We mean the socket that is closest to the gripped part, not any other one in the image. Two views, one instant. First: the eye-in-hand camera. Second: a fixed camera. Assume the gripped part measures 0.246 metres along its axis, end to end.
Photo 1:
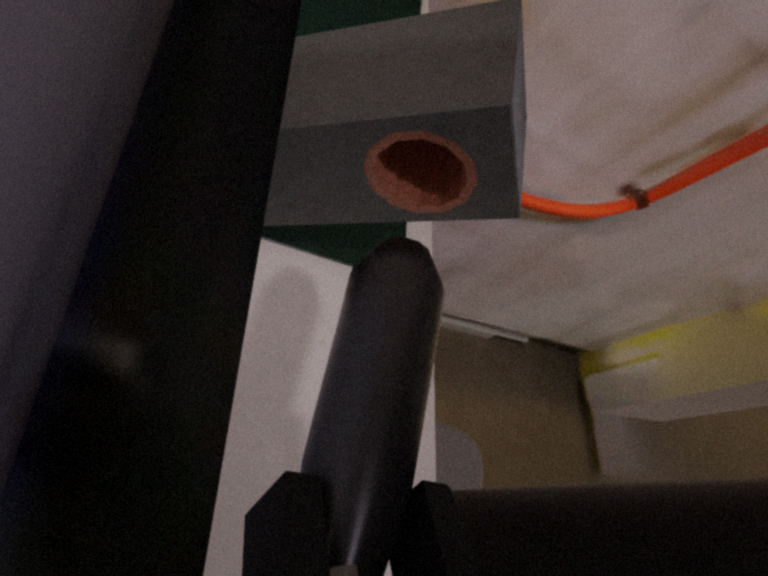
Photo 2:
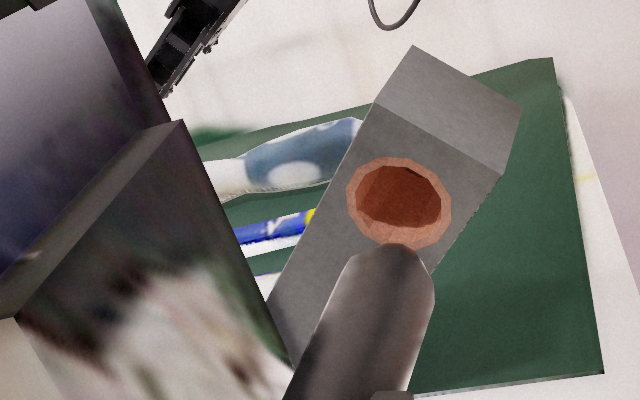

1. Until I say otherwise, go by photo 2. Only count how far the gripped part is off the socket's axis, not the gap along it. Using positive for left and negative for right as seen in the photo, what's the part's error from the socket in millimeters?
-6 mm
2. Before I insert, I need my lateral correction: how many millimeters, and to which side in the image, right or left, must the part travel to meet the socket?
6 mm, left
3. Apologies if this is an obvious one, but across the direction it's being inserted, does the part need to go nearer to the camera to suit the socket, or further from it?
nearer
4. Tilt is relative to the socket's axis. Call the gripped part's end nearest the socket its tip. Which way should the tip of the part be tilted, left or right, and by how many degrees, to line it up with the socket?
Right, 2 degrees
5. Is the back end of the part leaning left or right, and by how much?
Right, 2°
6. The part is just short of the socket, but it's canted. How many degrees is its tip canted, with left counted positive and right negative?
+2°
